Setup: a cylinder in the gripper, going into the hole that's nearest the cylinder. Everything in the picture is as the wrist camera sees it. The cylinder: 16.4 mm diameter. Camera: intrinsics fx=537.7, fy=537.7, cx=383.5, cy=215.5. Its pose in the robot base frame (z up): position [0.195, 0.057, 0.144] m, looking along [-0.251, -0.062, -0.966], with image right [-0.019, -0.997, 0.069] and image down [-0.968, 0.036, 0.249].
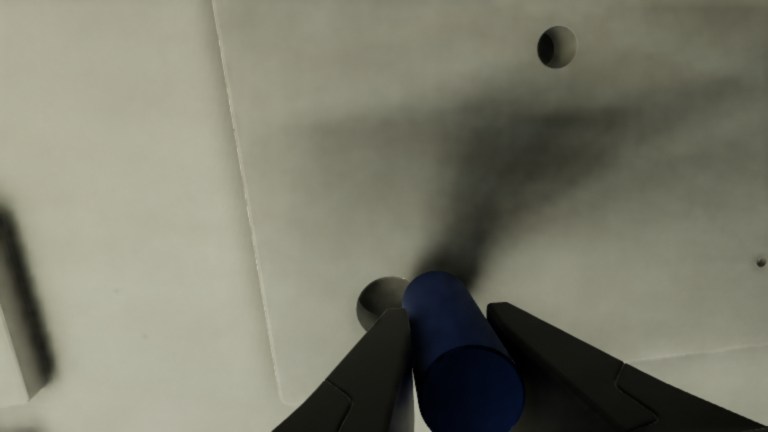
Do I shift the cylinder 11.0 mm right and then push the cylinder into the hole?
No. That move goes the wrong way. Swing the cylinder's back end 8 deg to the far side, pivoting on its leading end. Move the cylinder 11.0 mm left. Then guide it straight in.
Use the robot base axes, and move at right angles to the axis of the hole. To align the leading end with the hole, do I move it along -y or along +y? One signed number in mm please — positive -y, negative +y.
-10.6
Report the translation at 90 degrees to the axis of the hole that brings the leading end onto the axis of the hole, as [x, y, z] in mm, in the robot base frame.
[-2.9, 10.6, 0.0]
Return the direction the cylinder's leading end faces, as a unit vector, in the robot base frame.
[-0.12, -0.05, -0.99]
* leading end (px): [435, 303]
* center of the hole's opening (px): [390, 308]
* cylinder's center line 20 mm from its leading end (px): [446, 332]
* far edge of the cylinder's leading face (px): [444, 334]
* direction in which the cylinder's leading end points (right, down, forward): [-0.02, -0.13, 0.99]
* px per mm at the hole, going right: 4.0
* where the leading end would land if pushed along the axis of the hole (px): [432, 295]
